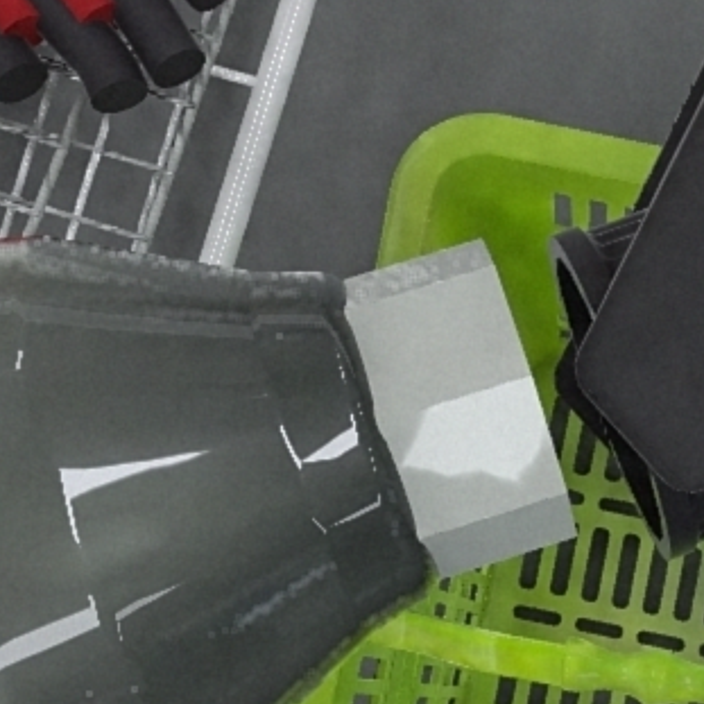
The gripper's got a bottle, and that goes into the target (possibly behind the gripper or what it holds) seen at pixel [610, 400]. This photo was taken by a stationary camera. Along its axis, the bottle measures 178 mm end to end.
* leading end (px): (531, 387)
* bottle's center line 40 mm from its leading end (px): (80, 526)
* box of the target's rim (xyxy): [557, 256, 664, 537]
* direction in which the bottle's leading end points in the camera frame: [0.95, -0.30, 0.08]
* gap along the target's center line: 6.9 mm
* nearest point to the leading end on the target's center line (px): (541, 425)
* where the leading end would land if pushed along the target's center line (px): (605, 360)

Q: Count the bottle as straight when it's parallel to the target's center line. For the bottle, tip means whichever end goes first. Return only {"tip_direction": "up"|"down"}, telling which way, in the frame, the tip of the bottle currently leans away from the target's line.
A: {"tip_direction": "down"}

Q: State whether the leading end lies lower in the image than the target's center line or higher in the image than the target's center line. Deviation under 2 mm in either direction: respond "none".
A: higher

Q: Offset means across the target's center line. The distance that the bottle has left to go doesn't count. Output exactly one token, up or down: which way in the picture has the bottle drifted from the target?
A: up

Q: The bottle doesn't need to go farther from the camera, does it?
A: Yes, it does.

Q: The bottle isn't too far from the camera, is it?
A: No, it isn't.
